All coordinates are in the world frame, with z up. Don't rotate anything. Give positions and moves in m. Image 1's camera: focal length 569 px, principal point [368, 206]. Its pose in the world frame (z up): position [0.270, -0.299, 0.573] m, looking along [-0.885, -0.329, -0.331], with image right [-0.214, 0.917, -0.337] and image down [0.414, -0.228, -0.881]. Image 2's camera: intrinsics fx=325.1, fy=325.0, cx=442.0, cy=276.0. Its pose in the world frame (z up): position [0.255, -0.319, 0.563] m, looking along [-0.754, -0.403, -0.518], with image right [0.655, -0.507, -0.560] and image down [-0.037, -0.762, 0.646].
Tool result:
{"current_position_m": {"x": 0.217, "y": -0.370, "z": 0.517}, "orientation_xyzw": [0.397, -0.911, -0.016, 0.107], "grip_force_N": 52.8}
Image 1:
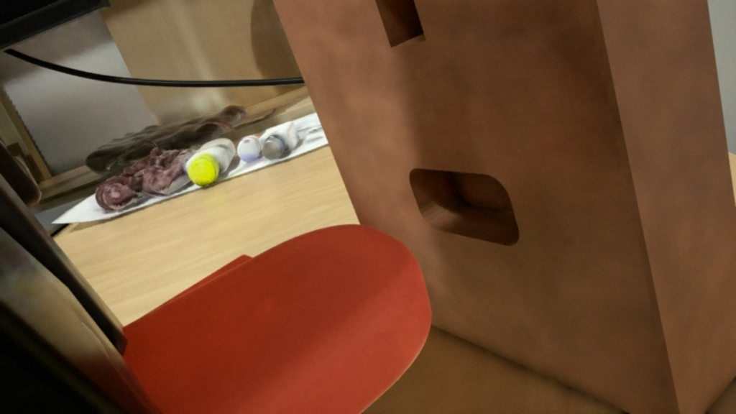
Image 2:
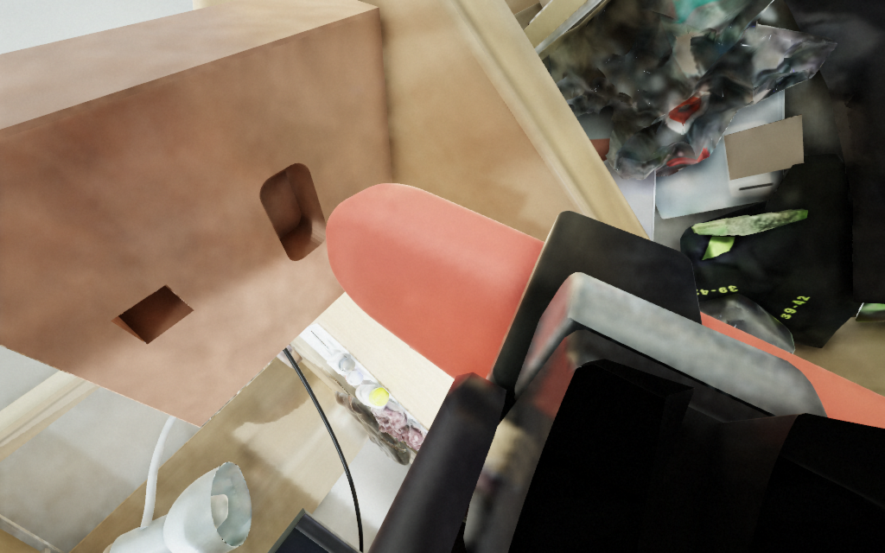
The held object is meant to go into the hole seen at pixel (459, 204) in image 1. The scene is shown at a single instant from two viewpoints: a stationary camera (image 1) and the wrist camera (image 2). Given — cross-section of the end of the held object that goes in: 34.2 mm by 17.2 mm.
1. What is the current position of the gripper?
{"x": 0.217, "y": -0.370, "z": 0.517}
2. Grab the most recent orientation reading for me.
[0.397, -0.911, -0.016, 0.107]
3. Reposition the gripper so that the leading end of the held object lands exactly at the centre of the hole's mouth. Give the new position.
{"x": 0.183, "y": -0.362, "z": 0.512}
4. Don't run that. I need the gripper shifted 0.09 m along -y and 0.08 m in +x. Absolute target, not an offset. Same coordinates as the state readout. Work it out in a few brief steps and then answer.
Now at {"x": 0.217, "y": -0.370, "z": 0.517}
Move by {"x": 0.080, "y": -0.090, "z": 0.000}
x: 0.217 + 0.080 = 0.297
y: -0.370 - 0.090 = -0.460
z: 0.517 + 0.000 = 0.517
So: {"x": 0.297, "y": -0.460, "z": 0.517}
